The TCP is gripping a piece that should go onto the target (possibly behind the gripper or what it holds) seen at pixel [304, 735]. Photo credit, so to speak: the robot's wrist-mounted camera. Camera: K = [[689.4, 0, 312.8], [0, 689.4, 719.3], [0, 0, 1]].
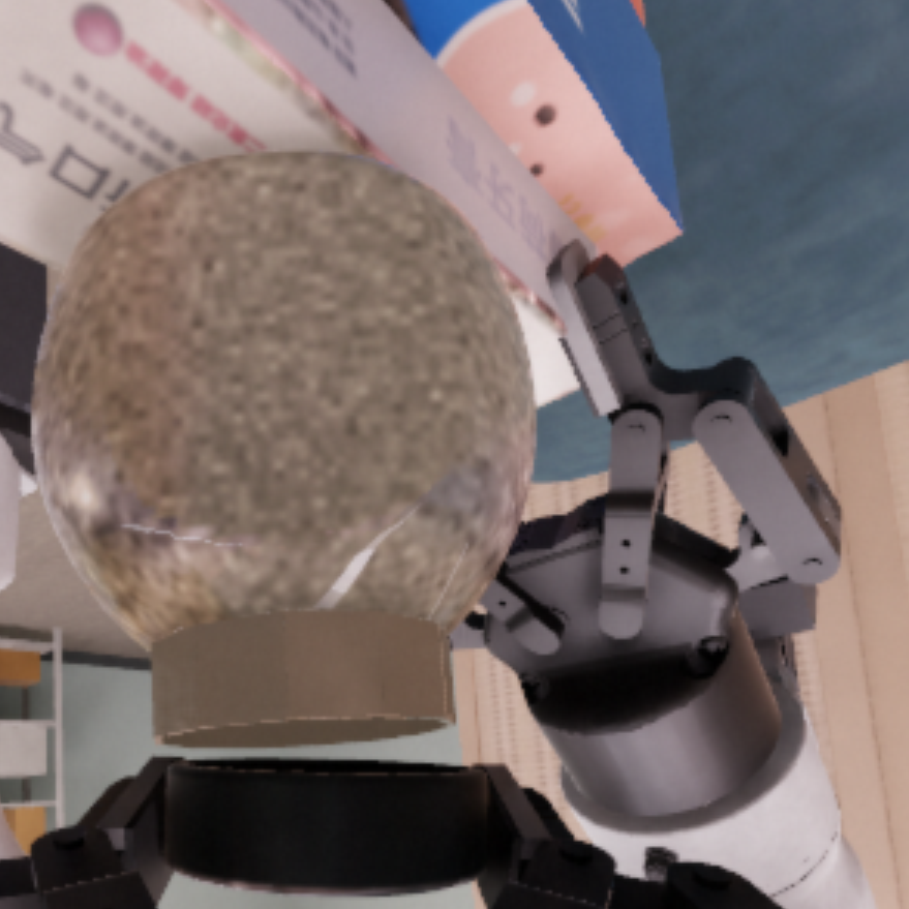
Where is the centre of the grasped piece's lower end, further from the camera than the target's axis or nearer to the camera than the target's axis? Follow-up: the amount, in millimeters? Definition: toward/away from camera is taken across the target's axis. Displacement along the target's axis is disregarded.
Hard to tell from this view: probably between 2.0 mm nearer and 25.0 mm further. I'd look again from closer, or from another side.
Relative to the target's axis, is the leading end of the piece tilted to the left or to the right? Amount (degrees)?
4.5° right
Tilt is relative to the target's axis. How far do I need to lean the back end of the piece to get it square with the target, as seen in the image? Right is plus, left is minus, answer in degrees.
4.5°
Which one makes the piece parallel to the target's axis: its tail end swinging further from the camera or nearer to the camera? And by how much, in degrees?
5.5° nearer
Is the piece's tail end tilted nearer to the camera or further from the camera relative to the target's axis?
further
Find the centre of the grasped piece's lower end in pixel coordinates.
x=326, y=764
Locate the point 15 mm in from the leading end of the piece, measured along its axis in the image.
x=325, y=836
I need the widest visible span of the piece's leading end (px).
319
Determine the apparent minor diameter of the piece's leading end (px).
15
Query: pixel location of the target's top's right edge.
x=454, y=727
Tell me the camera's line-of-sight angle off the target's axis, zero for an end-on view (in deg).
84.7
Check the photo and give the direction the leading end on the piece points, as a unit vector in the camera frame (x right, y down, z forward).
[0.02, -1.00, 0.02]
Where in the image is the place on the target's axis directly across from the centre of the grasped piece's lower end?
x=306, y=763
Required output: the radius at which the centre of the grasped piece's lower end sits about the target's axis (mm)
11.0
